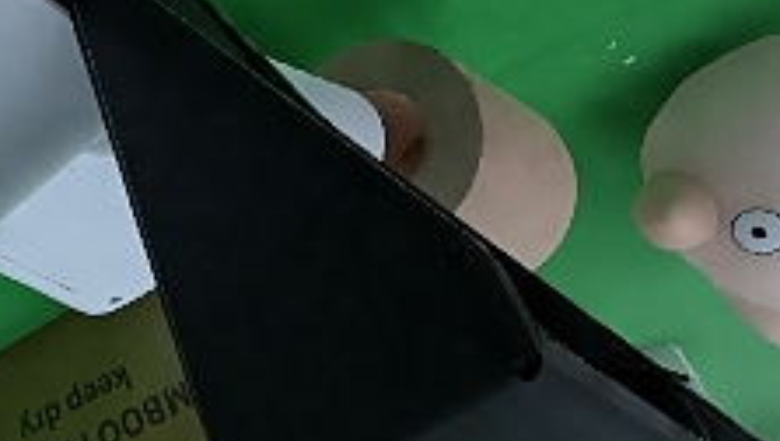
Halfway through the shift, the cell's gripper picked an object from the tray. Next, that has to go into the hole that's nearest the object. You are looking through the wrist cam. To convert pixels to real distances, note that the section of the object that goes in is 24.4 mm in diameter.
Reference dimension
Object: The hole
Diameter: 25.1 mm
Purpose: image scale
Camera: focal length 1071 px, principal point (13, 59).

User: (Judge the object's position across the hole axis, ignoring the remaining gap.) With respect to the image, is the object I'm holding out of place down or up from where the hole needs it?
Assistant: down
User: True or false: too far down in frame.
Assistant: True
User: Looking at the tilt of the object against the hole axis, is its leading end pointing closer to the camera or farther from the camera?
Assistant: Farther
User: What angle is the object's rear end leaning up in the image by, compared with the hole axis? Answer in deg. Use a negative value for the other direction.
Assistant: -3
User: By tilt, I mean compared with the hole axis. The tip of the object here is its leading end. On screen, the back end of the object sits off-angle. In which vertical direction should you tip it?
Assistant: Up
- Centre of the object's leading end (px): (331, 143)
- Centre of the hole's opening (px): (373, 143)
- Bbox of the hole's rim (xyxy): [323, 90, 426, 198]
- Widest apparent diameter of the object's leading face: 112 px
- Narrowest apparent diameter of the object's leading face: 106 px
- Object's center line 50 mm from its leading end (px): (218, 110)
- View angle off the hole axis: 31°
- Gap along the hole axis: 15.8 mm
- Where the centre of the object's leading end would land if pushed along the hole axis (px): (367, 159)
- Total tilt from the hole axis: 9°
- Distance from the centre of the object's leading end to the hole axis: 3.9 mm
